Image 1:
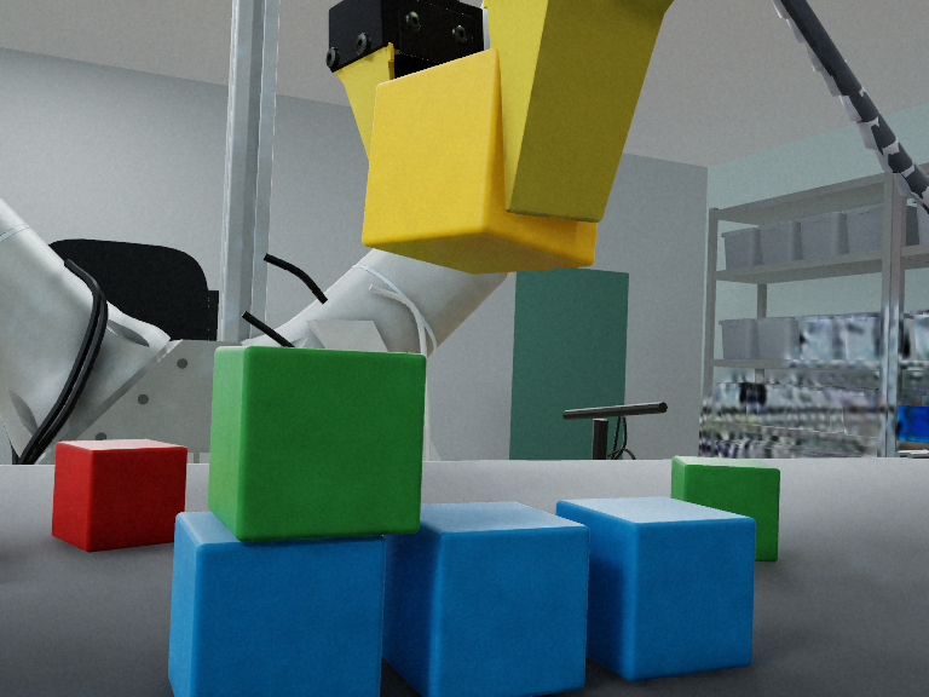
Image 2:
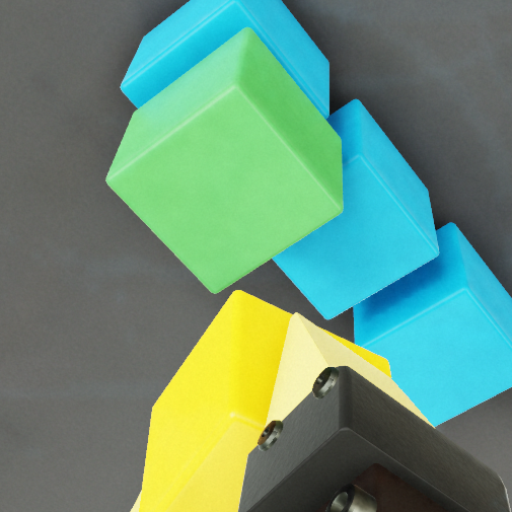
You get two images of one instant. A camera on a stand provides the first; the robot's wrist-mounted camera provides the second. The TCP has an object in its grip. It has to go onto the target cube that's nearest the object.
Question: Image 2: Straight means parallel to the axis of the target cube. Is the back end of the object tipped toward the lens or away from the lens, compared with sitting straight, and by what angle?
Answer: Away from the lens, 2°
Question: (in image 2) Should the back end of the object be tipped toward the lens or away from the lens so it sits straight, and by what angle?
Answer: Toward the lens, 2°
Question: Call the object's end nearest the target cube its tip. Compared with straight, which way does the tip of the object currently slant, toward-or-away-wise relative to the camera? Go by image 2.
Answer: Toward the camera
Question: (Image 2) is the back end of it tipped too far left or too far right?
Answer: right
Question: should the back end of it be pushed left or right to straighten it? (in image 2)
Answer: left
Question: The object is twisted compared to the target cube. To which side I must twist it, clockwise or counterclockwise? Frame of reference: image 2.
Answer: Clockwise
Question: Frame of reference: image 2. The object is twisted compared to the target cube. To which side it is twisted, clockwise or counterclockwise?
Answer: Counterclockwise
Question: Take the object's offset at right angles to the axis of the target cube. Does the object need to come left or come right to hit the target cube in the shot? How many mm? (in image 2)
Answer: Right, 13.2 mm
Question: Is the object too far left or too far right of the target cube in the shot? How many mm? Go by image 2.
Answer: Left, 13.2 mm
